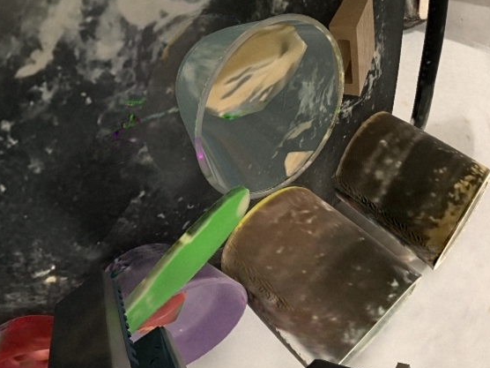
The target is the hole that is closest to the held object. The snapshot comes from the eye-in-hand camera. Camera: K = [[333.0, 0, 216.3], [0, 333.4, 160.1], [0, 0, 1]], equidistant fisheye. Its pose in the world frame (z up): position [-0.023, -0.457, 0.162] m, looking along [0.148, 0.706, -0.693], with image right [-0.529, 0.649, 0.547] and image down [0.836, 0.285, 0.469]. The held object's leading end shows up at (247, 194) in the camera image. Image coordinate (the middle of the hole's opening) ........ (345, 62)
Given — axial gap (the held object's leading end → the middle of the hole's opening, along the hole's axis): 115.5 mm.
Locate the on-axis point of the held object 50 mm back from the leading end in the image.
(164, 282)
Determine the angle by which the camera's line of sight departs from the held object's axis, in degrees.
64 degrees
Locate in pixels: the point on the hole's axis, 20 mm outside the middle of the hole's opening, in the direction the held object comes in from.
(337, 80)
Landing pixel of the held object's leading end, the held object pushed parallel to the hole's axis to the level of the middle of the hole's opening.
(327, 50)
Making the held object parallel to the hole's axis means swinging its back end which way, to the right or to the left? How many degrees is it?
right, 11 degrees
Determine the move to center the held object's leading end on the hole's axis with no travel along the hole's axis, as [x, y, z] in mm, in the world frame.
[0.0, 8.8, 10.1]
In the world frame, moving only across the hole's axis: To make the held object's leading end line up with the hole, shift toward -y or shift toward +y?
+y
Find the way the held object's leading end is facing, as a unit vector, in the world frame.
[-0.79, 0.56, -0.24]
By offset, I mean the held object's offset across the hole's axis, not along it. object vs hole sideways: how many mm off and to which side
13.3 mm, left
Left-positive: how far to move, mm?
-13.3 mm
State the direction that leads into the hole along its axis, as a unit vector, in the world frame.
[-0.79, 0.46, -0.40]
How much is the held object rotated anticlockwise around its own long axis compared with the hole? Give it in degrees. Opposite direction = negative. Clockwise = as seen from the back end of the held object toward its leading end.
-12
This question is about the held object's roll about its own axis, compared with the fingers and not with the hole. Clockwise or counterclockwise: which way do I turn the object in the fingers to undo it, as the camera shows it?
counterclockwise
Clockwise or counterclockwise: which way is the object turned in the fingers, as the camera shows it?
clockwise
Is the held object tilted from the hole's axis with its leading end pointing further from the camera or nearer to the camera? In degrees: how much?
0 degrees
